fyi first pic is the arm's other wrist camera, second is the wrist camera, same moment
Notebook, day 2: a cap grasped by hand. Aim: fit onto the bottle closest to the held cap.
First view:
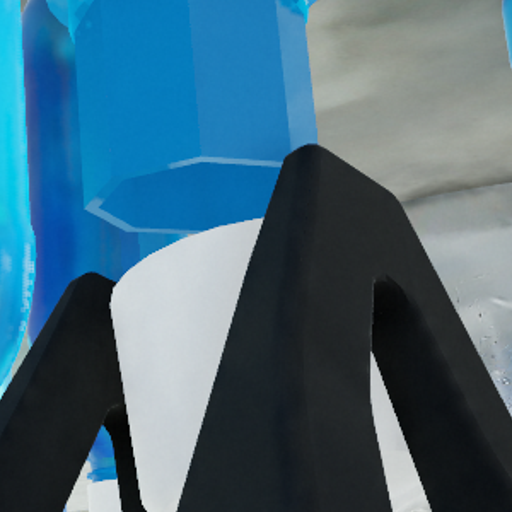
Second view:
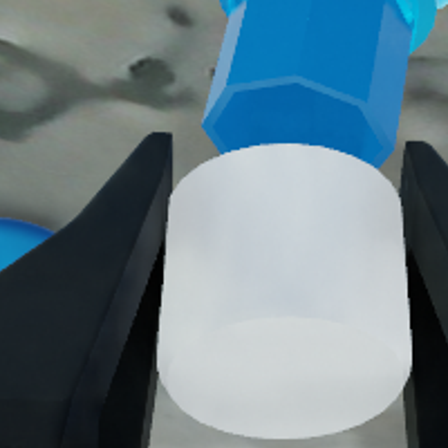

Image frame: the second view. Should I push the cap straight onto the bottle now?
Not yet. Swing the cap's back end 9.7 deg left and 3.2 deg farther from the camera, pivoting on its leading end. Move the cap 6.5 mm closer to the camera. Then push it straight on.
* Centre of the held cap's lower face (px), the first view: (250, 282)
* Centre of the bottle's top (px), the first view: (204, 199)
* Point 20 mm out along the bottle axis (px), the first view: (219, 383)
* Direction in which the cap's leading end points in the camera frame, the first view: [-0.18, -0.90, 0.41]
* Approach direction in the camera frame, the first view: [-0.08, -0.96, 0.27]
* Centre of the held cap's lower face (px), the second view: (284, 217)
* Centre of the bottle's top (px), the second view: (297, 137)
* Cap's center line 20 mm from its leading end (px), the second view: (285, 351)
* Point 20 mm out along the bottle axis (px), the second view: (270, 266)
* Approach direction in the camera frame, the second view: [0.14, -0.75, 0.65]
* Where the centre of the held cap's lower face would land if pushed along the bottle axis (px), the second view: (294, 166)
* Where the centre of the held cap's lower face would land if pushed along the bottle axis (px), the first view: (243, 210)
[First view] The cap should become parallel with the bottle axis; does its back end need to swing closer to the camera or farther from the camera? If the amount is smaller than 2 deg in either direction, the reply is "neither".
Farther
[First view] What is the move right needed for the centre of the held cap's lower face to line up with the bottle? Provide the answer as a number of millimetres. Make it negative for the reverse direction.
-4.2
